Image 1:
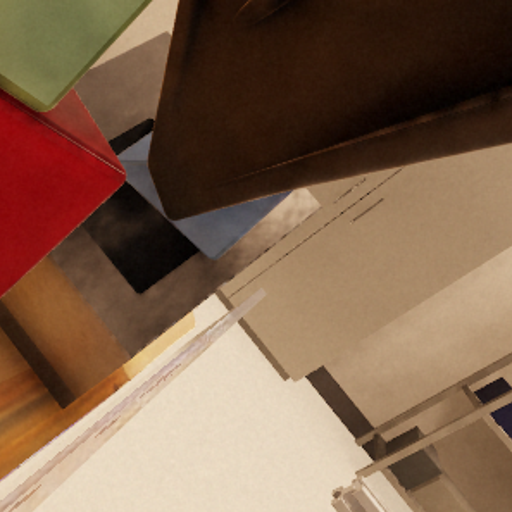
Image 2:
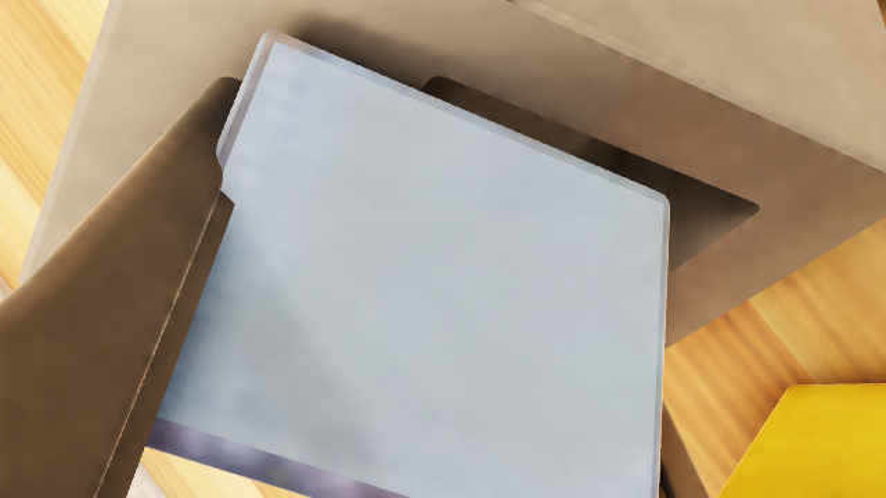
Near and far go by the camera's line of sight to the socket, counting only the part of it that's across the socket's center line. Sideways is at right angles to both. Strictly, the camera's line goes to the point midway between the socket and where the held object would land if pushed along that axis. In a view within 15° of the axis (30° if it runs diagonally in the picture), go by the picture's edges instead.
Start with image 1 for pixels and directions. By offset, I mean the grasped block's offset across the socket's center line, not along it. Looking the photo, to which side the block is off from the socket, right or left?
Right

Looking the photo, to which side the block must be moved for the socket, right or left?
Left

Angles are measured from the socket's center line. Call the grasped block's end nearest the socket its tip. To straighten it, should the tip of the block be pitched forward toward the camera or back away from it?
The tip should be pitched back away from the camera.

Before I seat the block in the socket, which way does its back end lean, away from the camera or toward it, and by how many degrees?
Away from the camera, by 8 degrees.

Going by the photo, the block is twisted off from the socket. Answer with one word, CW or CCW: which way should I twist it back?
CW

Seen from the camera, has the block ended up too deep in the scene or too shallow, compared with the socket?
Too deep

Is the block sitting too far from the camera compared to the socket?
Yes

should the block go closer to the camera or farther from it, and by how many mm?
closer to the camera, 9.9 mm
